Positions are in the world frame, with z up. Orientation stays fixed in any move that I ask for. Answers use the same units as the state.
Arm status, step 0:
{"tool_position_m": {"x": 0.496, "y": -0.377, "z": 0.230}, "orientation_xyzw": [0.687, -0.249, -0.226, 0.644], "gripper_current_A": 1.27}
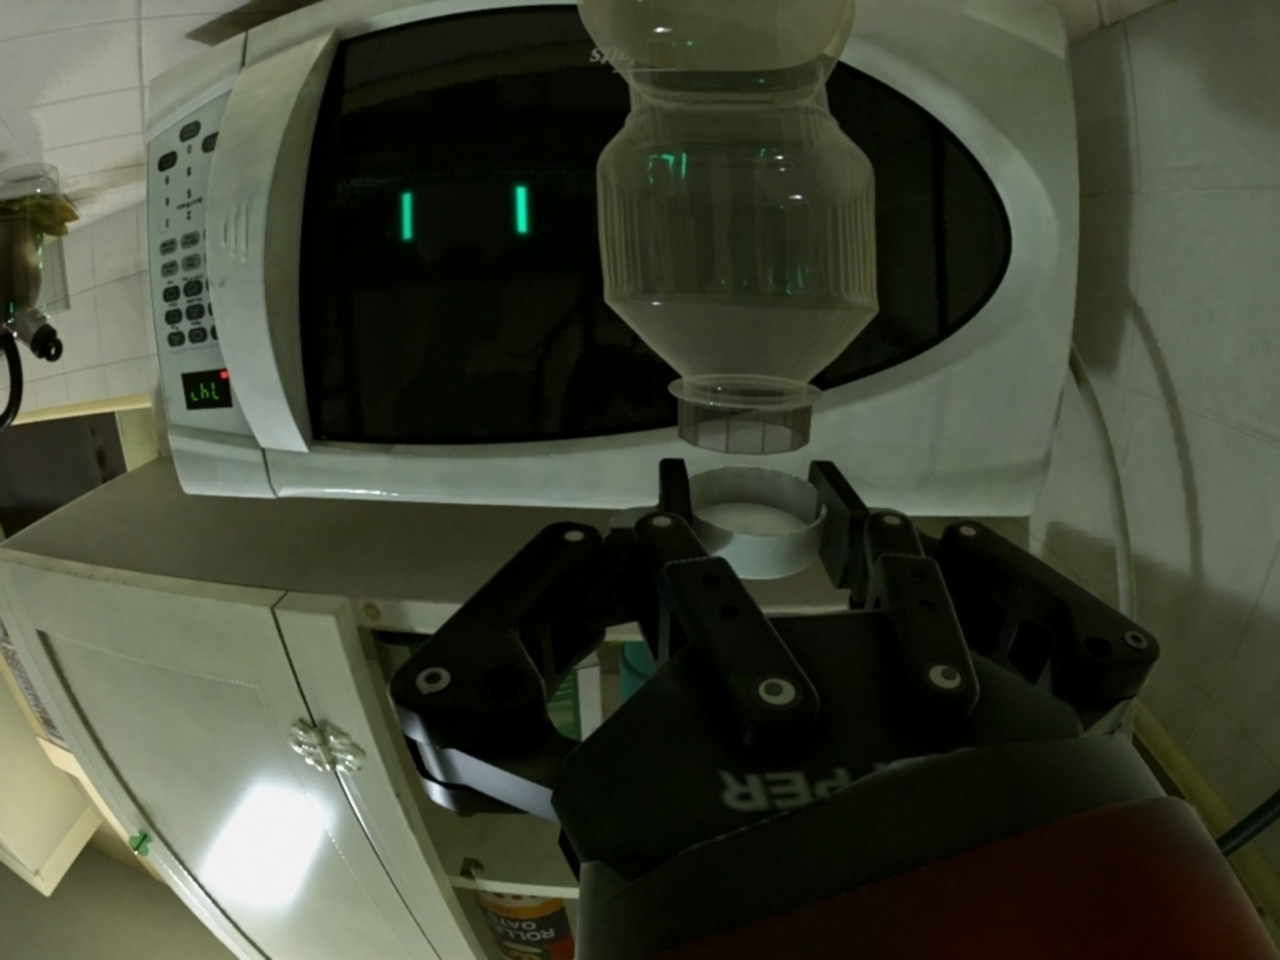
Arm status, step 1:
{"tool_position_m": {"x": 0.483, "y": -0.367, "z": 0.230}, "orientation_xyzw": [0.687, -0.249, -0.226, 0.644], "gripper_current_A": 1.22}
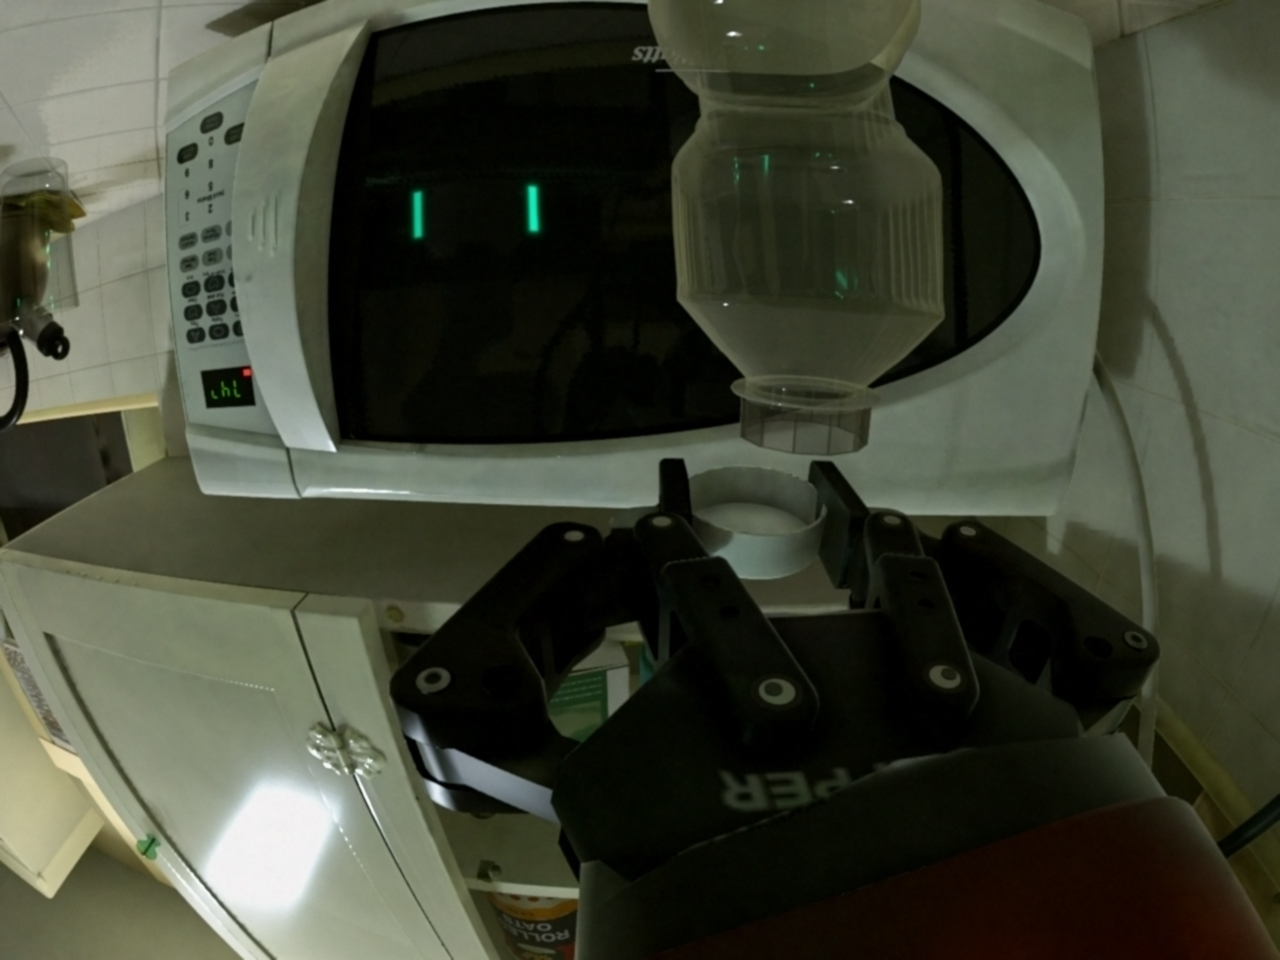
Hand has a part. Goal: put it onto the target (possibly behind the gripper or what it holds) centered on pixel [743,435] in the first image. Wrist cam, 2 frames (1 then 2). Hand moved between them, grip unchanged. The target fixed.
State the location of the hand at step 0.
{"x": 0.496, "y": -0.377, "z": 0.230}
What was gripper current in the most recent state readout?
1.22 A
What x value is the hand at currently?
0.483
